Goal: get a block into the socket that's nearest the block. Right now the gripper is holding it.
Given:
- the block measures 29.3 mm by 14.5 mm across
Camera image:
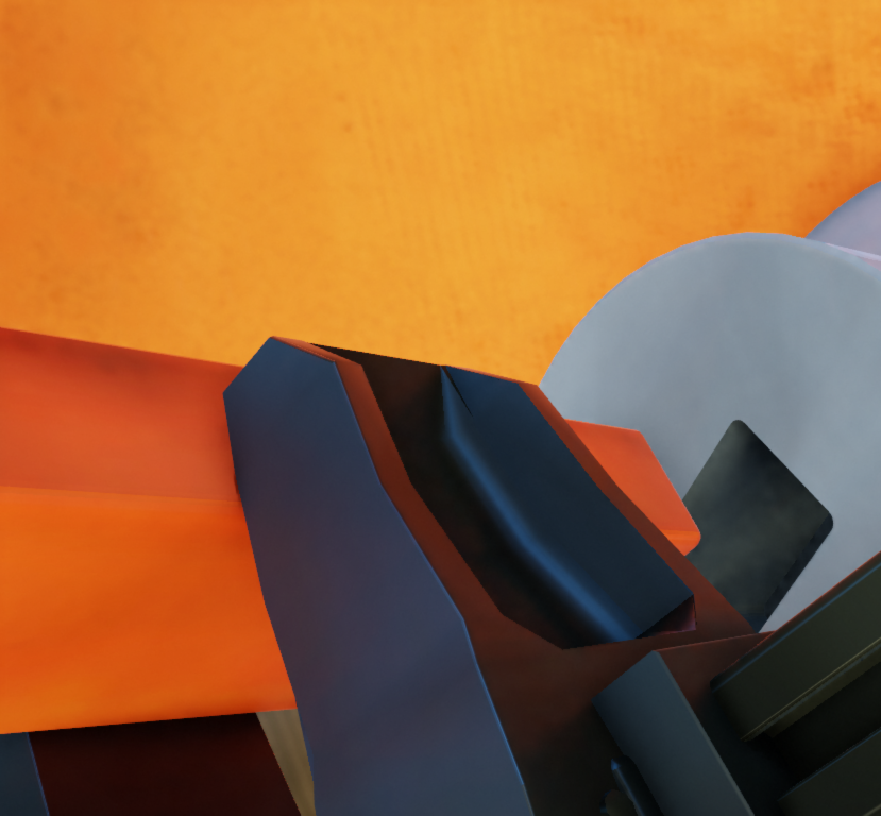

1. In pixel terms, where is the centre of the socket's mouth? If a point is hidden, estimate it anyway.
(711, 575)
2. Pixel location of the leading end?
(583, 562)
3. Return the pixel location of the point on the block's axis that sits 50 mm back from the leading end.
(190, 551)
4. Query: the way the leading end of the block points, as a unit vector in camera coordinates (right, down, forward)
[0.64, 0.11, 0.76]
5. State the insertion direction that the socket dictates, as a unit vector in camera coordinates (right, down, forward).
[0.75, 0.06, 0.65]
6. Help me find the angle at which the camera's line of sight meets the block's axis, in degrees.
38 degrees
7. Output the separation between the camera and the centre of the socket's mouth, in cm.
15.7 cm
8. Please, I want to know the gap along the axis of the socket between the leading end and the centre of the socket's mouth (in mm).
21.4 mm
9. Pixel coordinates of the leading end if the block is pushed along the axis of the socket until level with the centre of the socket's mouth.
(715, 559)
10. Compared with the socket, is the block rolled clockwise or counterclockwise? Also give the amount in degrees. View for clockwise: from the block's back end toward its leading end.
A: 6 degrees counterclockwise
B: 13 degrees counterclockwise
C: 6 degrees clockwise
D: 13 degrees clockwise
D
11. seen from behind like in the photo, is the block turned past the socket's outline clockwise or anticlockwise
clockwise
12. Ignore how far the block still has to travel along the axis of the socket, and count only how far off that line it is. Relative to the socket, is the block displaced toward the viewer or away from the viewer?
Toward the viewer
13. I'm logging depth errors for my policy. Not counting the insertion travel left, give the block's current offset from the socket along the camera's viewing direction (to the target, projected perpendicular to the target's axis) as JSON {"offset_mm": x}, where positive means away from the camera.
{"offset_mm": -0.7}
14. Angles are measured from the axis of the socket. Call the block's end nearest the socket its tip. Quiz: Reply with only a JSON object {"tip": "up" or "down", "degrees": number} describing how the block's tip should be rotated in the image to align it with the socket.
{"tip": "up", "degrees": 2}
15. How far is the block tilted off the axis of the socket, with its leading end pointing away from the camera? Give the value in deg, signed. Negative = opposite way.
9
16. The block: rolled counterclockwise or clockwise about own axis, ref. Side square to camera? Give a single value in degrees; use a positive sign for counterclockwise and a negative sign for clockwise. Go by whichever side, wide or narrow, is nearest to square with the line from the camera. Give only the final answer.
36
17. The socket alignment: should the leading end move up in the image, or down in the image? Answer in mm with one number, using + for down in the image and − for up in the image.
1.8
